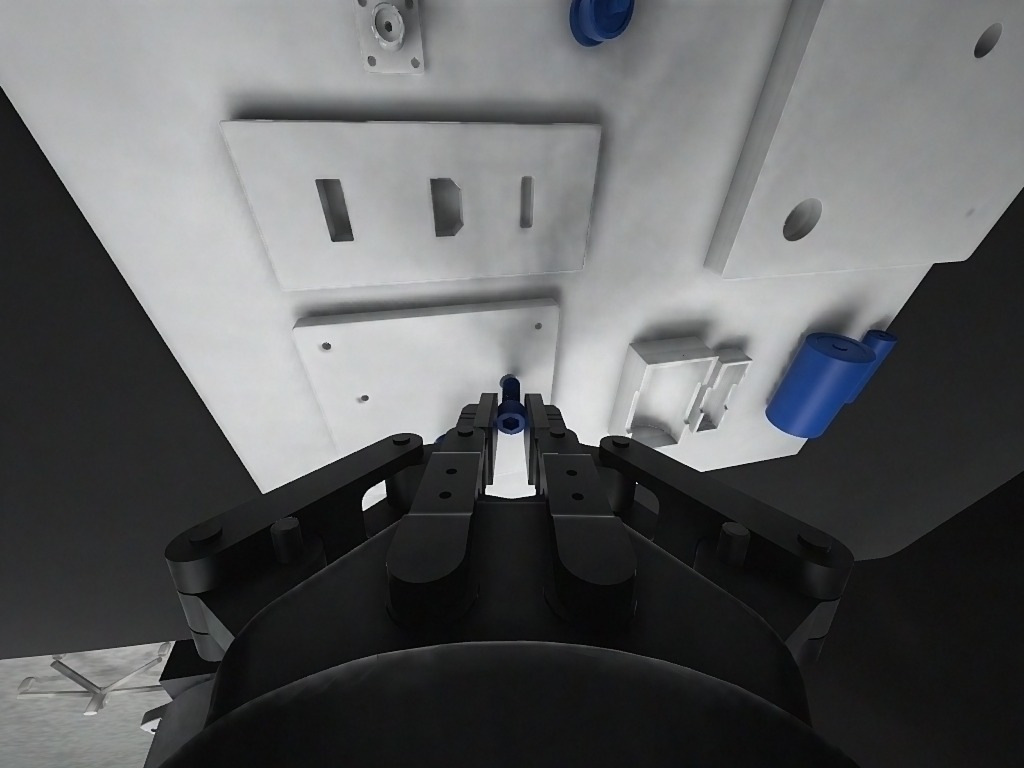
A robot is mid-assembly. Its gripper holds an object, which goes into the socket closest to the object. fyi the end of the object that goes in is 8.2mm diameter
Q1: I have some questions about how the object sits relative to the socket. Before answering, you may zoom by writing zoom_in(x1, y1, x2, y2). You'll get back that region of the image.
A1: zoom_in(470, 340, 570, 440)
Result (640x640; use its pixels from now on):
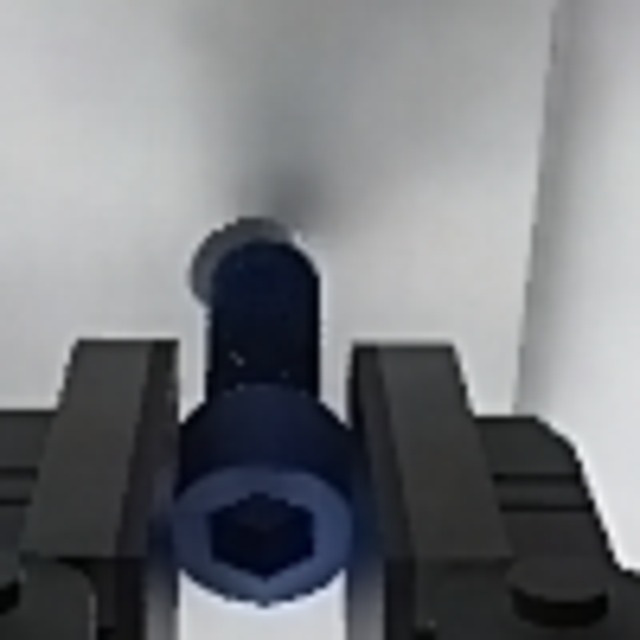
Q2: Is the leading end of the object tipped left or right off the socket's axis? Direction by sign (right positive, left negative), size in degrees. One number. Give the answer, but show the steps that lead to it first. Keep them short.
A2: Leading end at (264, 279)
20 mm back along its center line: (262, 453)
If it were straight, that would be at (327, 453)
The difference has a component of 61.2 px left
At about 14.61 px/mm, that's 61.2 / 14.61 = 4.2 mm
Its back end leans asin(4.2 / 20) = 12° that way, so its leading end points right
Answer: +12
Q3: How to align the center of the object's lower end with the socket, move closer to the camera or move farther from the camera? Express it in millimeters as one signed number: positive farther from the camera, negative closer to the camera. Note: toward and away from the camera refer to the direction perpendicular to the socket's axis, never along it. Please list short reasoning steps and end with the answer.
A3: Leading end at (264, 279), socket at (247, 268)
Gap along the axis ≈ 5.0 mm
Pushed straight in, it lands at (249, 240)
Its miss has a component of 25.7 px closer to the camera
Scale that way ≈ 10.12 px/mm
Offset = 25.7 / 10.12 = 2.5 mm
Answer: +2.5
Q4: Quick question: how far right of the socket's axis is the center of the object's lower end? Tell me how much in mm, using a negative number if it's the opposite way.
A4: +0.9
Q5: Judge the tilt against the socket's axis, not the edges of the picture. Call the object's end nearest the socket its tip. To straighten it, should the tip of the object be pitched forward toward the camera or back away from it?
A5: The tip should be pitched forward toward the camera.
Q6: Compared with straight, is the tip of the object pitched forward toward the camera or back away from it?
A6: The tip is pitched back away from the camera.
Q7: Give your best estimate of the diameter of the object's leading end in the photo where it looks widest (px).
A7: 110 px
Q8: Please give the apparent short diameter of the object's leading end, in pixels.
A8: 88 px
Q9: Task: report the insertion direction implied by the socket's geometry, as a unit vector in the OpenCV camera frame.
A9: [-0.22, -0.60, 0.77]
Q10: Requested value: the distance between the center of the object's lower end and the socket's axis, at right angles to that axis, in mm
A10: 2.7 mm
